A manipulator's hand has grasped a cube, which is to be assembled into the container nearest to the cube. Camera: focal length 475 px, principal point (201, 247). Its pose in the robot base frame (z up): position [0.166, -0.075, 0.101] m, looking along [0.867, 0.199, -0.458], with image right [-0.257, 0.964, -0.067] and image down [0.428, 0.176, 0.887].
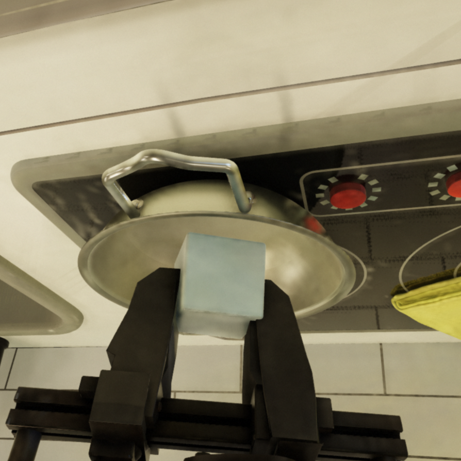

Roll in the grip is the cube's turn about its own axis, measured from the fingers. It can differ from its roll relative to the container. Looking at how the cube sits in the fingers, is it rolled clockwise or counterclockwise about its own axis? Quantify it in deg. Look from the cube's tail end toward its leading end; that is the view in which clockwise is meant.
12° clockwise

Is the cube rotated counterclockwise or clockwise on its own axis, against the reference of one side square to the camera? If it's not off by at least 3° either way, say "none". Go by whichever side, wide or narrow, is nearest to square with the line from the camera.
Clockwise

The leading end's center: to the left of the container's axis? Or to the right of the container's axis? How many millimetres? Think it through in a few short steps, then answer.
Leading end at (218, 253), container at (215, 282)
Gap along the axis ≈ 1.4 mm
Pushed straight in, it lands at (218, 249)
Its miss has a component of 1.4 px right
Scale that way ≈ 2.93 px/mm
Offset = 1.4 / 2.93 = 0.5 mm
Answer: 0.5 mm right

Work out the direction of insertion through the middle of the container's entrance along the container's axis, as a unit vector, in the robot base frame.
[0.00, 0.00, -1.00]

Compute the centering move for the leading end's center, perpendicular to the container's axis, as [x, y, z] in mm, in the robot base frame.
[26.4, 6.7, 0.0]

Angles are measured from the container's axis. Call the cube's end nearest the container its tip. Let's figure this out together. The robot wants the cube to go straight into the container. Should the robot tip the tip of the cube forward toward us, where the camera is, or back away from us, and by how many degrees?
Back away from us, 2 degrees.

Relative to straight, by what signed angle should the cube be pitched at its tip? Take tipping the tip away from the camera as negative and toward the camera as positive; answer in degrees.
-2°

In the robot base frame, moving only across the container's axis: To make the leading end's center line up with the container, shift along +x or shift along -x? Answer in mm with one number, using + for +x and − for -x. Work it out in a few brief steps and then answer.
Move right ≈ -0.5 mm, along [-0.26, 0.97, 0.00]
Move to the far side ≈ 27.3 mm, along [0.97, 0.26, 0.00]
x: -0.5 × -0.26 + 27.3 × 0.97 = 26.6 mm
Answer: 26.6

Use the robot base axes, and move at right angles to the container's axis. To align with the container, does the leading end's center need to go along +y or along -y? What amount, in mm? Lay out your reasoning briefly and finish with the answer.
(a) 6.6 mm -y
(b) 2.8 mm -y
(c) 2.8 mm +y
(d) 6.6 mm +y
Move right ≈ -0.5 mm, along [-0.26, 0.97, 0.00]
Move to the far side ≈ 27.3 mm, along [0.97, 0.26, 0.00]
y: -0.5 × 0.97 + 27.3 × 0.26 = 6.6 mm
Answer: d

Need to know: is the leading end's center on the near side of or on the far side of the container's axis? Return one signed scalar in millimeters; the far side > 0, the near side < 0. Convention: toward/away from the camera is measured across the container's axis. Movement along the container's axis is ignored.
-27.3

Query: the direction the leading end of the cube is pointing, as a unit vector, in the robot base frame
[-0.03, -0.01, -1.00]

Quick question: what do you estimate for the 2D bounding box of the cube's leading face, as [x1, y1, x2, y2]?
[174, 229, 268, 272]

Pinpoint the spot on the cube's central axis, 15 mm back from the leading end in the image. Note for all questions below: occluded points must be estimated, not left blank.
(215, 298)

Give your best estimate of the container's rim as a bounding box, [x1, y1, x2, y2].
[88, 218, 346, 323]

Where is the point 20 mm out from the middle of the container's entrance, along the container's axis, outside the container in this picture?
(212, 336)

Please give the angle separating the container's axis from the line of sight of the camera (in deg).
67

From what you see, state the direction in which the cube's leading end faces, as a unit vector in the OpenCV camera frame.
[0.07, -0.90, 0.43]
